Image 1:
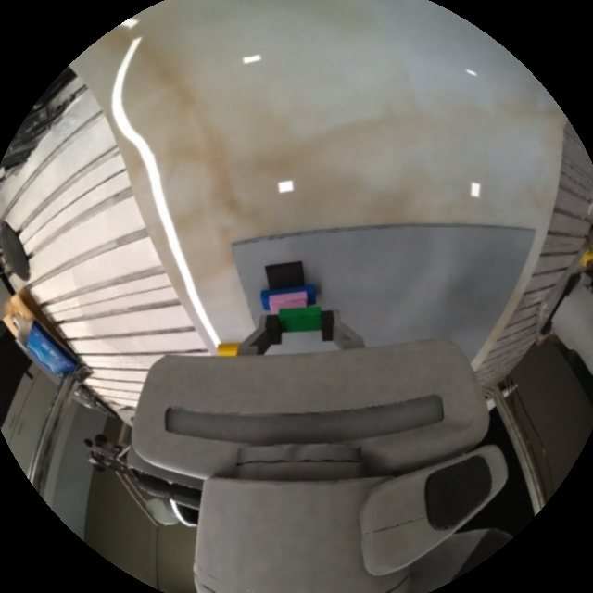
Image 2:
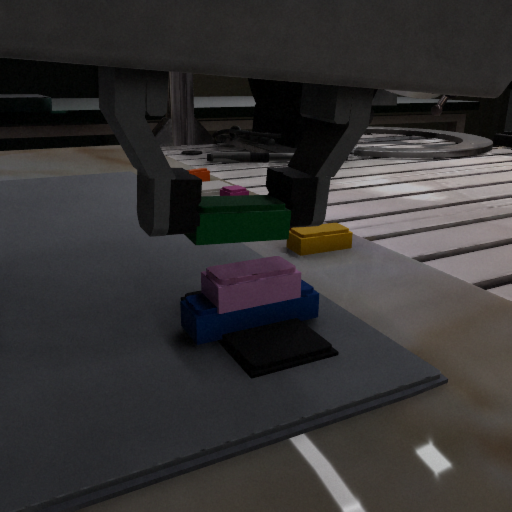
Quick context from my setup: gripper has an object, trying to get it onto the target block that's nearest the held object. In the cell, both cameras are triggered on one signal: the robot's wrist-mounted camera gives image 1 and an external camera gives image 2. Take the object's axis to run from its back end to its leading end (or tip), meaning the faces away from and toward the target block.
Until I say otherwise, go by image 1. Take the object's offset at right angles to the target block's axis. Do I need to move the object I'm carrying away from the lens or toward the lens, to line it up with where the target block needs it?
I need to move it away from the lens.

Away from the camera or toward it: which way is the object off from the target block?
toward

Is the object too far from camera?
No

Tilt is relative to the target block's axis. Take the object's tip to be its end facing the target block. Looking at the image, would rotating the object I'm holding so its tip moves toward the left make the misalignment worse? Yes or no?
No

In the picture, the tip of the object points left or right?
right

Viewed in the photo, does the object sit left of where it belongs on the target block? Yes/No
No

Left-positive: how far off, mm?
-8.5 mm

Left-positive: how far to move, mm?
8.5 mm
